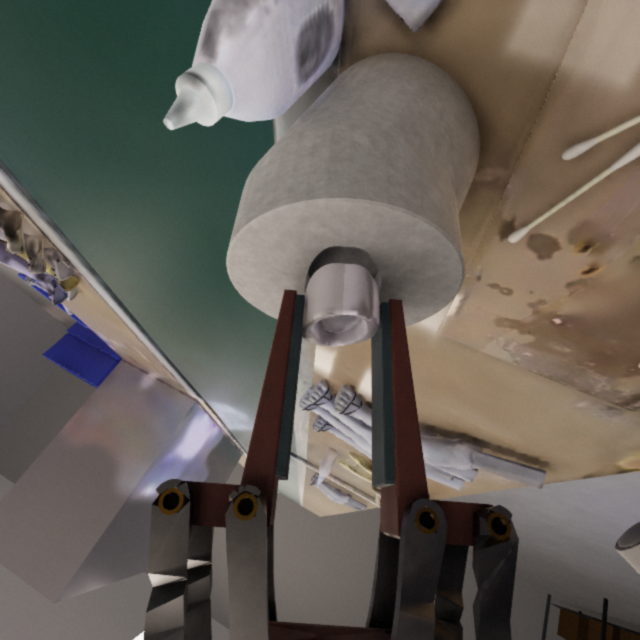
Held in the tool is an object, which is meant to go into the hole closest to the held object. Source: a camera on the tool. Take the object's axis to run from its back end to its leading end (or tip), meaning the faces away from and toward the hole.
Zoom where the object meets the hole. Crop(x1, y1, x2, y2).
crop(270, 230, 410, 370)
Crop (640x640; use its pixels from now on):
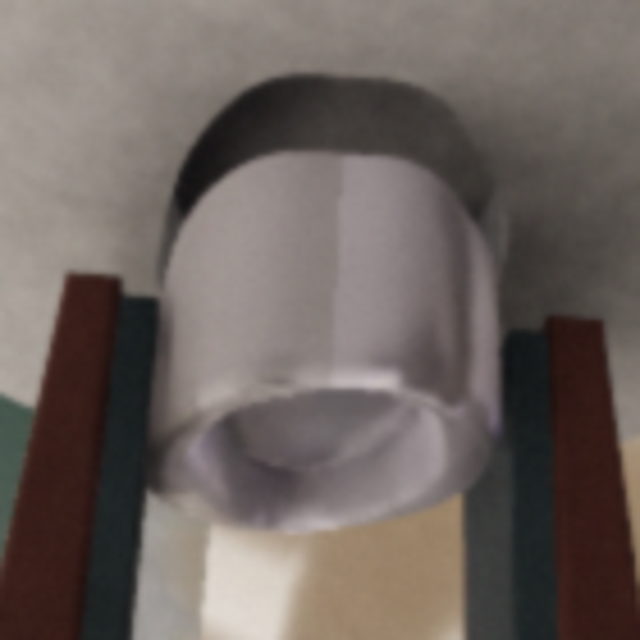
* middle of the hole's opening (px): (328, 258)
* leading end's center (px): (324, 295)
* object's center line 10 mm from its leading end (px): (318, 405)
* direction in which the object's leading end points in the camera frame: [0.07, -0.93, 0.36]
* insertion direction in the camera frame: [0.08, -0.89, 0.45]
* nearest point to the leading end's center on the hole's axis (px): (326, 296)
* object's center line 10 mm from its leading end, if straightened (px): (317, 400)
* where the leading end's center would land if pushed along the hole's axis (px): (327, 257)

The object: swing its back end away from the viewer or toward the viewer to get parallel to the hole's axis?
toward

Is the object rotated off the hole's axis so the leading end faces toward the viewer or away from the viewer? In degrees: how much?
toward, 6°
